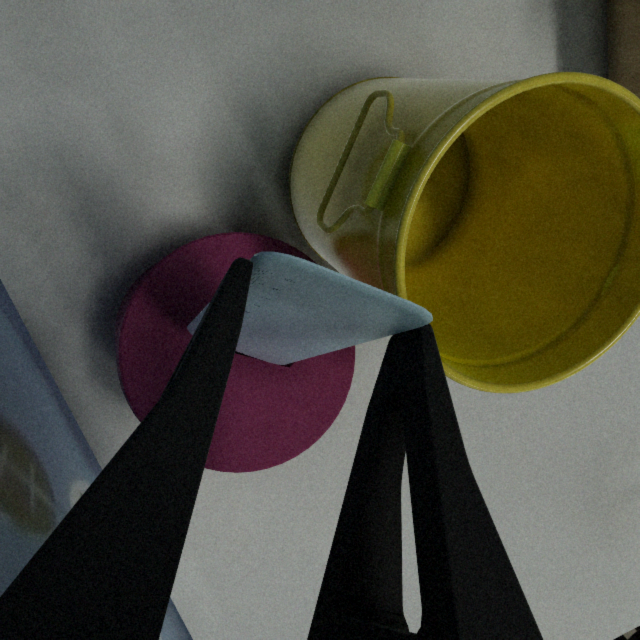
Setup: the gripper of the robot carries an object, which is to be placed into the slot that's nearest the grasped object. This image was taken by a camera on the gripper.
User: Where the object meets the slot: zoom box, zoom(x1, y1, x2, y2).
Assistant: zoom(70, 180, 370, 480)
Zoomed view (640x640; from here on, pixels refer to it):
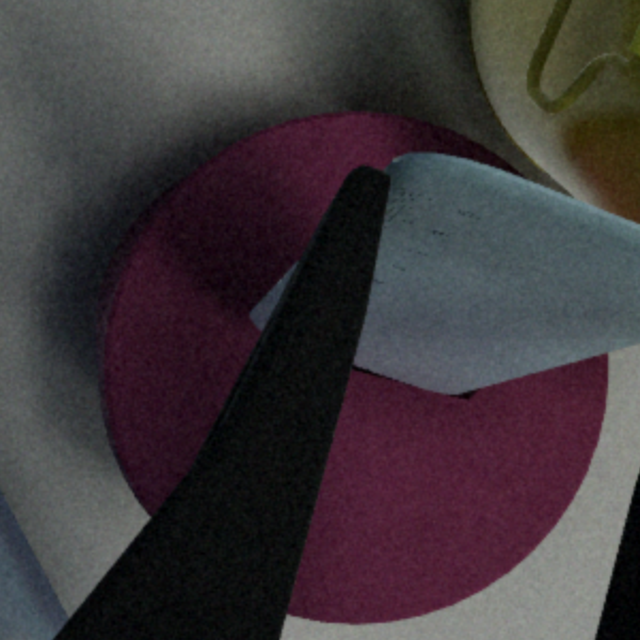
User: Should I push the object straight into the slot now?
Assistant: Not yet. Tilt the object's rear end 3.8° toward the bottom of the picture, pivoting on its leading end. Twist it 4.2° anticlockwise, as seen from its rear end. Shift the object 5.3 mm to the right. Then push it straight in.
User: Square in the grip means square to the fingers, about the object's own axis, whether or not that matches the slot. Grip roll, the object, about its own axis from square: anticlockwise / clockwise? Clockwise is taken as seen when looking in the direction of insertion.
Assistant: Clockwise
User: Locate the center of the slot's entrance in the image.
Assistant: x=372, y=364
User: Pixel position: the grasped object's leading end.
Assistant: x=350, y=360
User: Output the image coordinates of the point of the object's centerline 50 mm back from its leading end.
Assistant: x=421, y=324
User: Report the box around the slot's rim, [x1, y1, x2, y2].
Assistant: [258, 323, 480, 402]
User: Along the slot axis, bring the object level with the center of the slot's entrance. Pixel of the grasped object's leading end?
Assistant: x=342, y=361
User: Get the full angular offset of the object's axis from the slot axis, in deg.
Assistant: 3.9°
